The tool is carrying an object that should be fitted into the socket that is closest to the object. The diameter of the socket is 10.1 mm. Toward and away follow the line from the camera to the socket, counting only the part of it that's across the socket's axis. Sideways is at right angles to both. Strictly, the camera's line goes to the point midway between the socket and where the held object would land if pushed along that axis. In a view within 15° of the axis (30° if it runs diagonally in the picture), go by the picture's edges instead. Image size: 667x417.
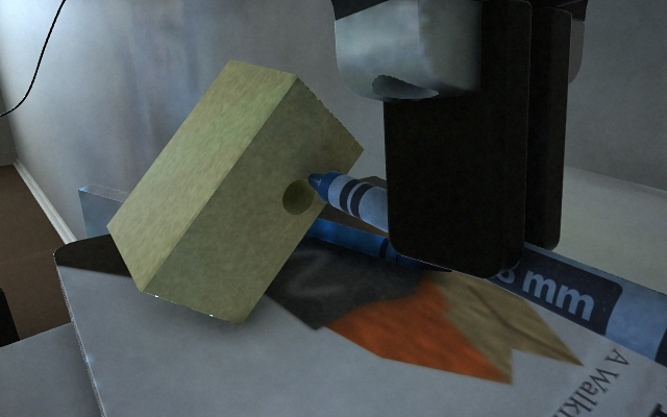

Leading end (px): (311, 178)
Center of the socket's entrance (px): (299, 197)
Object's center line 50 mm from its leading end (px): (476, 249)
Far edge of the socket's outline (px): (311, 204)
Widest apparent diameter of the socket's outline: 38 px
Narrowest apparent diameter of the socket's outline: 29 px
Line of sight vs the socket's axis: 39 deg
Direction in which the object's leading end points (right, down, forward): [-0.61, -0.30, 0.74]
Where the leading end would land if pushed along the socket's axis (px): (308, 176)
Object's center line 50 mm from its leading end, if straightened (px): (472, 266)

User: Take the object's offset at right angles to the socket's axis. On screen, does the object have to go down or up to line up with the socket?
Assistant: Down

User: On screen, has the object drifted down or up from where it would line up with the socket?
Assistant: Up

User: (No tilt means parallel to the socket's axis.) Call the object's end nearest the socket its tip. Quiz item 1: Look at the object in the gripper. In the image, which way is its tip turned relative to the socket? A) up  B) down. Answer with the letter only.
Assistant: B

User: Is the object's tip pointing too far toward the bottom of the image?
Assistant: Yes

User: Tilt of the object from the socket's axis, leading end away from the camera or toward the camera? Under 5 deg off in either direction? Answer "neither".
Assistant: neither

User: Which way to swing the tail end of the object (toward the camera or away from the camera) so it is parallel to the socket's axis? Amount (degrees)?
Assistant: Away, 2 deg
